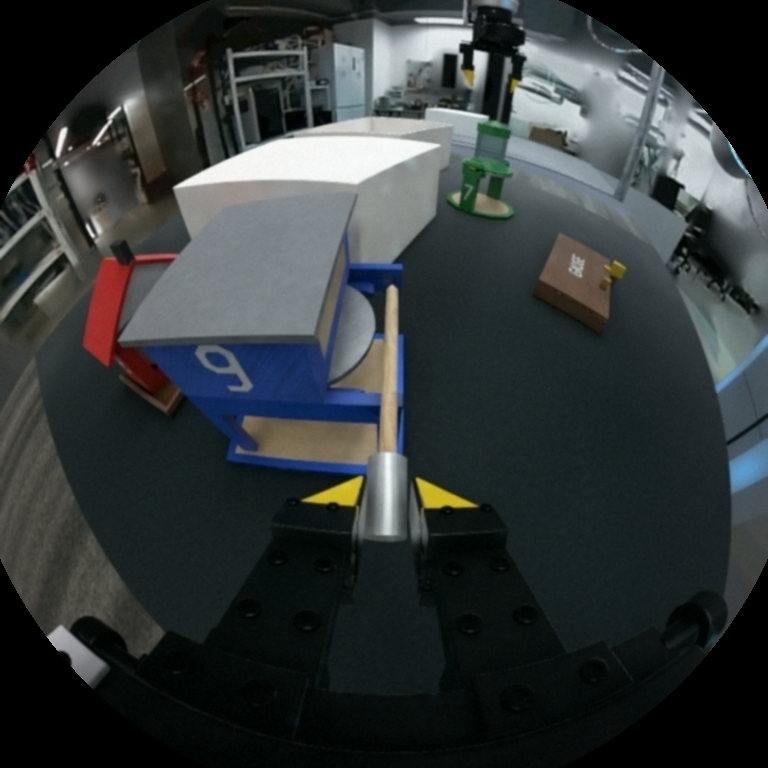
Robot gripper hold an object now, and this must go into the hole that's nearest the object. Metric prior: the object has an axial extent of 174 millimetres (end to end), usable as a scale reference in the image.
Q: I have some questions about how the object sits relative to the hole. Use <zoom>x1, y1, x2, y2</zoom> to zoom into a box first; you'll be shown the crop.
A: <zoom>340, 240, 440, 340</zoom>
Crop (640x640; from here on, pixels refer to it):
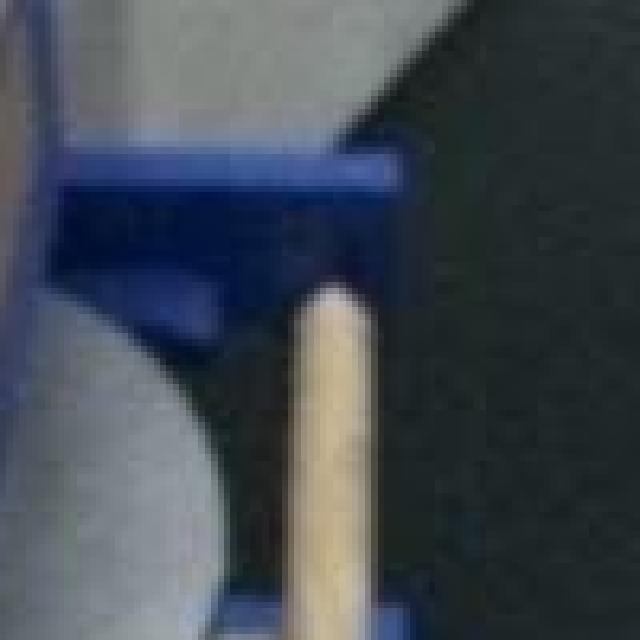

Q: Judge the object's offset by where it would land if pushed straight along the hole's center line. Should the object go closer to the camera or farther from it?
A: Farther

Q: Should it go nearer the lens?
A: No

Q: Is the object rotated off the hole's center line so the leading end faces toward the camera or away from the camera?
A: Away

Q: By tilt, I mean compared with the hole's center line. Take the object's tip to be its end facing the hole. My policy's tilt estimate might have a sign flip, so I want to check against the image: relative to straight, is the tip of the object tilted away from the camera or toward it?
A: The tip is tilted away from the camera.

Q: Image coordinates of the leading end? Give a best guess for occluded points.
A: (334, 299)

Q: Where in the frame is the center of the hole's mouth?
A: (310, 257)

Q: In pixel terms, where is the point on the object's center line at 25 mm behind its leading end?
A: (331, 420)

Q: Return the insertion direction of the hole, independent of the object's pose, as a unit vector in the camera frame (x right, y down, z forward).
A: [0.04, -0.85, 0.53]

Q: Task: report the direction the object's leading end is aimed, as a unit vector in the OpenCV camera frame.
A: [0.03, -0.78, 0.63]

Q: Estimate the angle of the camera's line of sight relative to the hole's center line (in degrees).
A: 38

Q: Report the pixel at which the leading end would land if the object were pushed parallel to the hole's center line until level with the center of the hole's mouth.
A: (336, 231)

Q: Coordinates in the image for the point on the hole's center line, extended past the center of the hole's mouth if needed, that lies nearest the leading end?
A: (306, 326)
